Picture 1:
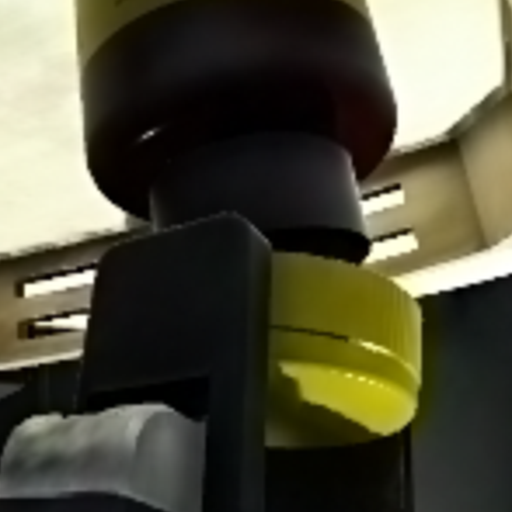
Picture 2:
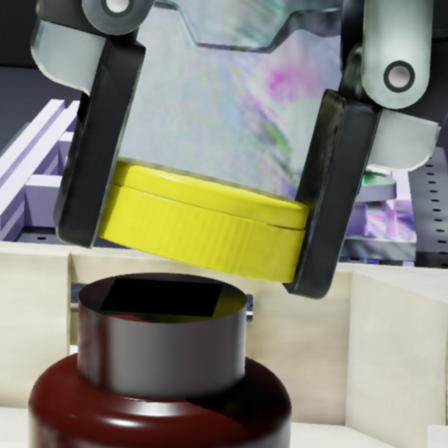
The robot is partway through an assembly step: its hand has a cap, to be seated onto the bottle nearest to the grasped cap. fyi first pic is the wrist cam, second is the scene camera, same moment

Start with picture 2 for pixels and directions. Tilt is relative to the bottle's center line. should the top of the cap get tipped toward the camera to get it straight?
yes
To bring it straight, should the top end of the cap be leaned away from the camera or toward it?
Lean it 11 degrees toward the camera.
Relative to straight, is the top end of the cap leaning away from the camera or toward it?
It leans 11 degrees away from the camera.
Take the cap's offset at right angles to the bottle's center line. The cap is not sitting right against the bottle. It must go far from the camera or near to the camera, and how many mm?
Far from the camera, by 2 mm.
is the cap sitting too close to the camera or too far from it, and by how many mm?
too close to the camera, 2 mm
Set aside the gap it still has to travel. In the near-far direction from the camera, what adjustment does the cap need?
Move it farther from the camera.
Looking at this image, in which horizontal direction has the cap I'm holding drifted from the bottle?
To the right.
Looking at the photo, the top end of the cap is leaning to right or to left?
right
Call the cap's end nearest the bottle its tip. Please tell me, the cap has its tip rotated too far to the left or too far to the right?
Too far to the left.
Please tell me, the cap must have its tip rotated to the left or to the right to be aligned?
To the right.
